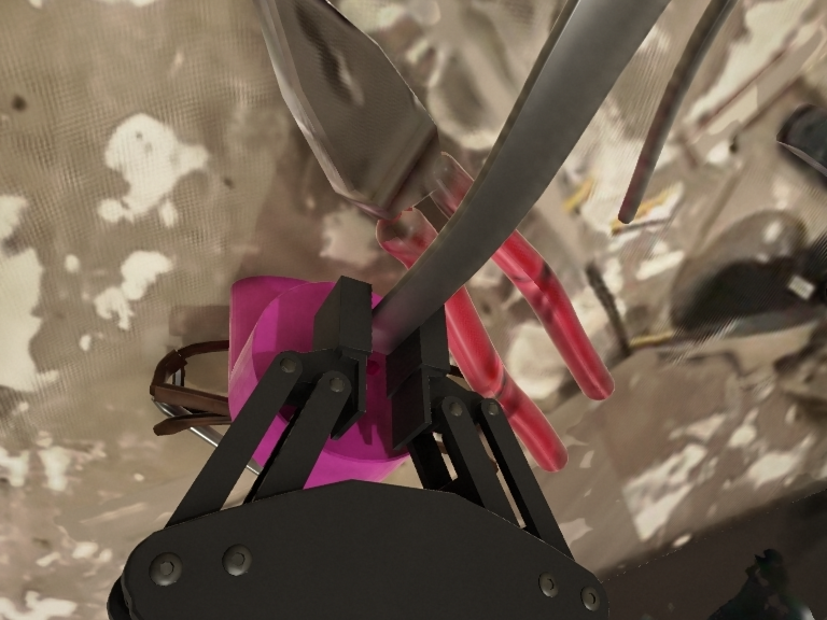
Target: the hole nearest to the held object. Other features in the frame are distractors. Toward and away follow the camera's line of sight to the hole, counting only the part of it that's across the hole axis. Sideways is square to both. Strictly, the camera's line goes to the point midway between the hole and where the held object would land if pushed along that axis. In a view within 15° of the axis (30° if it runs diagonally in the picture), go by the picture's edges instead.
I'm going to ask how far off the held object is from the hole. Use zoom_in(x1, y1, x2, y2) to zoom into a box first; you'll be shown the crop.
zoom_in(300, 220, 500, 420)
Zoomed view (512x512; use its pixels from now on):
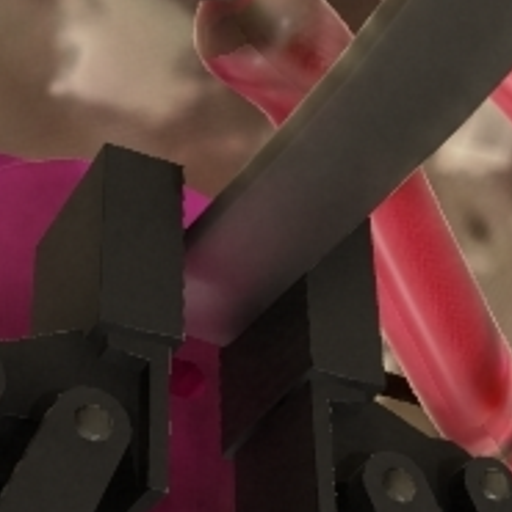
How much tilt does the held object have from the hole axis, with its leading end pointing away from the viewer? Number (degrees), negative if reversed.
+7
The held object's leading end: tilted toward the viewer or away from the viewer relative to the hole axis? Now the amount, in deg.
7° away
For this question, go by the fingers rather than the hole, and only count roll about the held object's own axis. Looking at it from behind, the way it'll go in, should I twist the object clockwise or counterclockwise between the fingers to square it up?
counterclockwise
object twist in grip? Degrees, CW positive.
+4°
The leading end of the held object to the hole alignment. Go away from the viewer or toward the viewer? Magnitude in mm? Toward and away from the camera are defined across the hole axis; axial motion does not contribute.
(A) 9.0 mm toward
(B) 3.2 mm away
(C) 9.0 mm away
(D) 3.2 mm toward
B
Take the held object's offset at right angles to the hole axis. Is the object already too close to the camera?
Yes
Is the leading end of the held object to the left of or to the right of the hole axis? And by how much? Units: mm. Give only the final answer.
0.1 mm left
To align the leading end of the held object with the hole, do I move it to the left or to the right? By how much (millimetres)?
0.1 mm right
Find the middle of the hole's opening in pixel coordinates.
[143, 367]
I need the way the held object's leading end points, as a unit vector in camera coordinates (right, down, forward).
[-0.42, 0.50, 0.76]
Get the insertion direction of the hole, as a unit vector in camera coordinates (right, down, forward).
[-0.47, 0.57, 0.67]
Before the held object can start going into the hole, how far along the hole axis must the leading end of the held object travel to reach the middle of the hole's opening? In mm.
12.4 mm
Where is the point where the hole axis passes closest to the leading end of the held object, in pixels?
[194, 304]
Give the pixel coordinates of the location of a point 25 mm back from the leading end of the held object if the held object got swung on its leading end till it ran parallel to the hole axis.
[300, 169]
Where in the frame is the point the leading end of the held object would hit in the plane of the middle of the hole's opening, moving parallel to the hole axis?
[127, 385]
